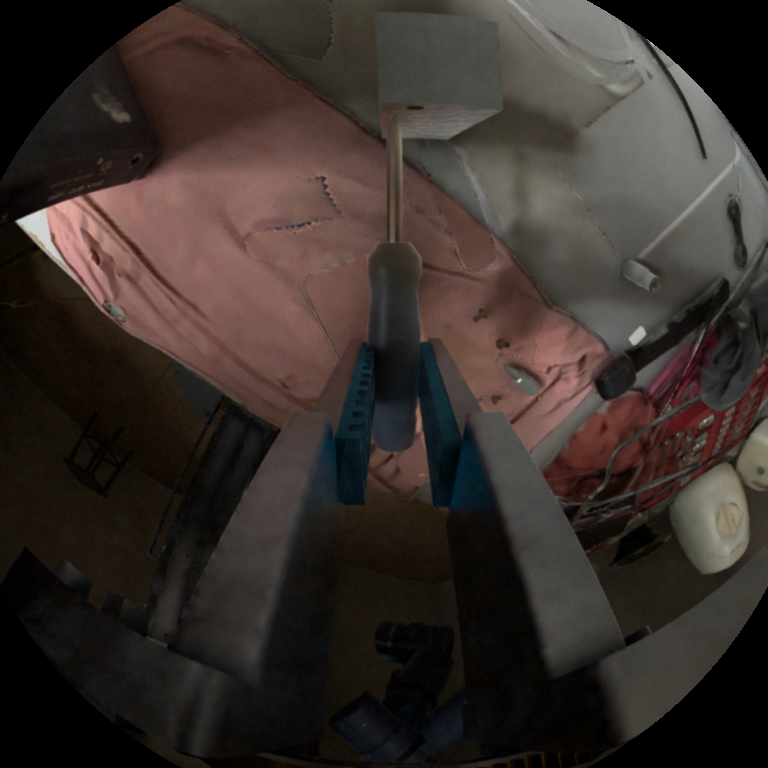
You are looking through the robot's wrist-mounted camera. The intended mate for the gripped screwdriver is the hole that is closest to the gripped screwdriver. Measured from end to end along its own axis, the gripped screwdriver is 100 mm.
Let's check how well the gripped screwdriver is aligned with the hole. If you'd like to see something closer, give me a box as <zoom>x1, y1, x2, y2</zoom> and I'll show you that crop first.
<zoom>320, 60, 460, 200</zoom>
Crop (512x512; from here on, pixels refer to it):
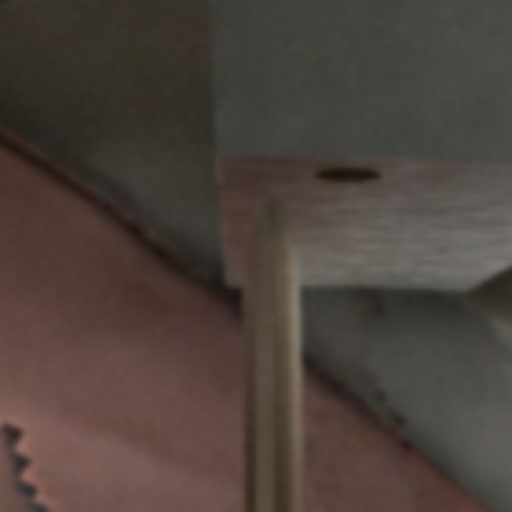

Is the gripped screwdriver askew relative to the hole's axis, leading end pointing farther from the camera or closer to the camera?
Farther

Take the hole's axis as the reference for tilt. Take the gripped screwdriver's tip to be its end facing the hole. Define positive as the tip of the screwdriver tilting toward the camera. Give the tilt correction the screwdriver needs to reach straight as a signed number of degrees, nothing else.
11
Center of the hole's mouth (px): (348, 175)
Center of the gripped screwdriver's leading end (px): (269, 197)
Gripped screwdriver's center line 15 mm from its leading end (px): (272, 381)
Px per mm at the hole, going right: 14.5
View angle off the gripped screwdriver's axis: 66°
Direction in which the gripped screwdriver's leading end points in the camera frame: [-0.01, -0.88, -0.47]
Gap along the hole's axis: 1.8 mm
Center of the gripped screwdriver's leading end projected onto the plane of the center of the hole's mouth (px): (268, 175)
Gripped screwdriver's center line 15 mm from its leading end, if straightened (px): (276, 387)
